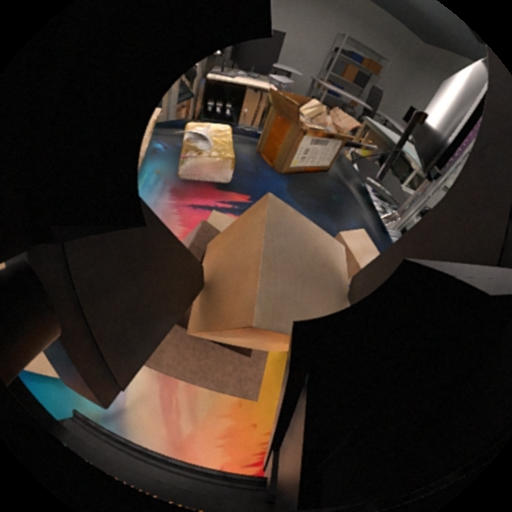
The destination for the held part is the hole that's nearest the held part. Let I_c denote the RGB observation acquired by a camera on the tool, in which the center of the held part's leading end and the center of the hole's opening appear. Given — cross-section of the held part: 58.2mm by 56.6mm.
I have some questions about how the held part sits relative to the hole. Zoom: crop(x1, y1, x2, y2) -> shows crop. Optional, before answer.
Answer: crop(130, 200, 350, 420)
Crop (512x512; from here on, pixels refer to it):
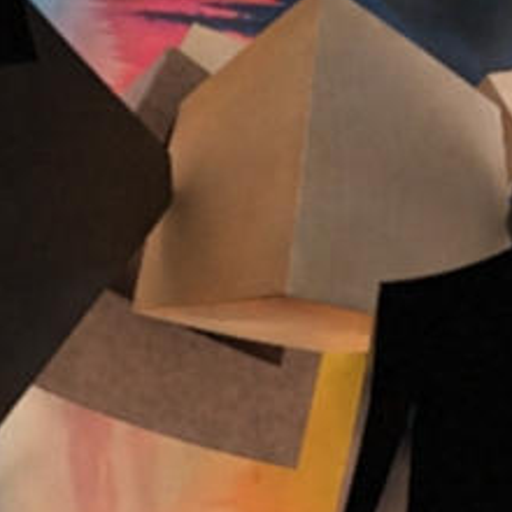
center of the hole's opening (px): [227, 241]
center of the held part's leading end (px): [254, 233]
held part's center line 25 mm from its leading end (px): [312, 214]
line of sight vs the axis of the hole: 36°
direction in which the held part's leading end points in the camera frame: [-0.60, 0.34, 0.72]
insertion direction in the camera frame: [-0.66, 0.34, 0.67]
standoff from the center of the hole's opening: 12.4 mm
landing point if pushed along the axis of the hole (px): [228, 241]
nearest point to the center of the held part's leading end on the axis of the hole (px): [253, 232]
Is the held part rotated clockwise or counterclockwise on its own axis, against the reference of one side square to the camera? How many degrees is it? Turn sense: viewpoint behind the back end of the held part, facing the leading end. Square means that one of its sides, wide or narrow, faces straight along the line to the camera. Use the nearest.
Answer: clockwise, 32°
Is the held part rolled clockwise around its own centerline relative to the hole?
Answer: no
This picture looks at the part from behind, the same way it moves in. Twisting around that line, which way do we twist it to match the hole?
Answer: Clockwise.
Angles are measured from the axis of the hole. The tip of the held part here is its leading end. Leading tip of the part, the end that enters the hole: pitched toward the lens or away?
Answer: Away
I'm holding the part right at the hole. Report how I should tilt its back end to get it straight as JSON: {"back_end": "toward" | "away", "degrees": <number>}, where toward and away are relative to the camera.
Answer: {"back_end": "away", "degrees": 4}
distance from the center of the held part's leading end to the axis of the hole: 0.2 mm
